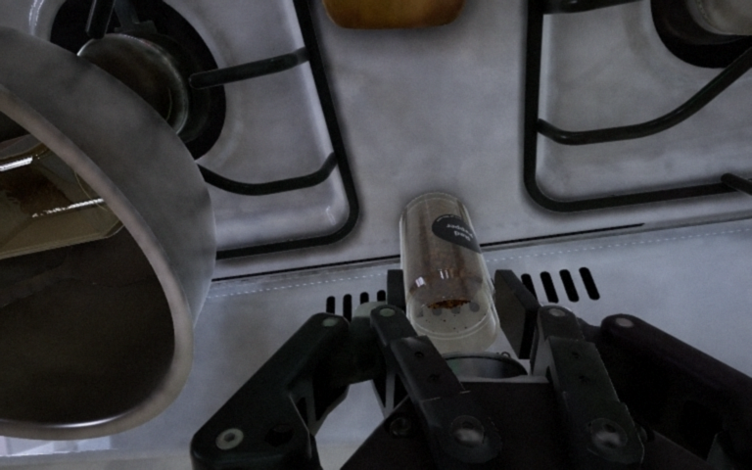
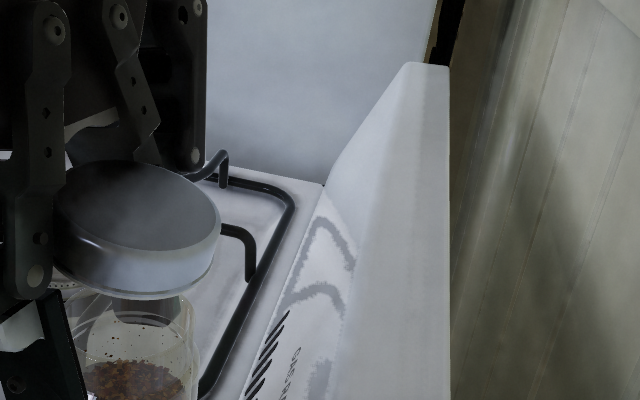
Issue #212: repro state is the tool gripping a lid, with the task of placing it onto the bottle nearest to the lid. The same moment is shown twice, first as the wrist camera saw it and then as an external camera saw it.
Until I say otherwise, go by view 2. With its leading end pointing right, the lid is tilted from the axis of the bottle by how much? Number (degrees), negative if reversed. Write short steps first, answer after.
Leading end at (129, 244)
10 mm back along its center line: (137, 214)
If it were straight, that would be at (130, 211)
The difference has a component of 6.9 px right
At about 3.92 px/mm, that's 6.9 / 3.92 = 1.8 mm
Its back end leans asin(1.8 / 10) = 10° that way, so its leading end points left
So: -10
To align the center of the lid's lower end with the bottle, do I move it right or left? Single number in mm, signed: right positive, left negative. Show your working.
Leading end at (129, 244), bottle at (127, 317)
Gap along the axis ≈ 24.8 mm
Pushed straight on, it lands at (128, 317)
Its miss has a component of 0.5 px right
Scale that way ≈ 3.61 px/mm
Offset = 0.5 / 3.61 = 0.1 mm
So: -0.1
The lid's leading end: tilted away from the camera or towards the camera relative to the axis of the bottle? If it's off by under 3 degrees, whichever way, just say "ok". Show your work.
Leading end at (129, 244)
10 mm back along its center line: (137, 214)
If it were straight, that would be at (130, 211)
The difference has a component of 1.6 px towards the camera
At about 1.86 px/mm, that's 1.6 / 1.86 = 0.9 mm
Its back end leans asin(0.9 / 10) = 5° that way, so its leading end points away from the camera
So: away
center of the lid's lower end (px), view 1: (462, 381)
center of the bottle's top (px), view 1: (453, 330)
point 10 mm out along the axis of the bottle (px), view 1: (456, 349)
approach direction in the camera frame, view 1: [0.04, -0.53, 0.85]
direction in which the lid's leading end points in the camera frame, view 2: [-0.33, 0.82, 0.47]
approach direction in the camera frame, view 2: [-0.14, 0.88, 0.45]
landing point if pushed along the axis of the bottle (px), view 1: (453, 331)
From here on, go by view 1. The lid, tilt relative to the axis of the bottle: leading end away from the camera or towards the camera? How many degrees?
towards, 11 degrees
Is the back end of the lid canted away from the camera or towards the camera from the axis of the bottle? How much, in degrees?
away, 11 degrees
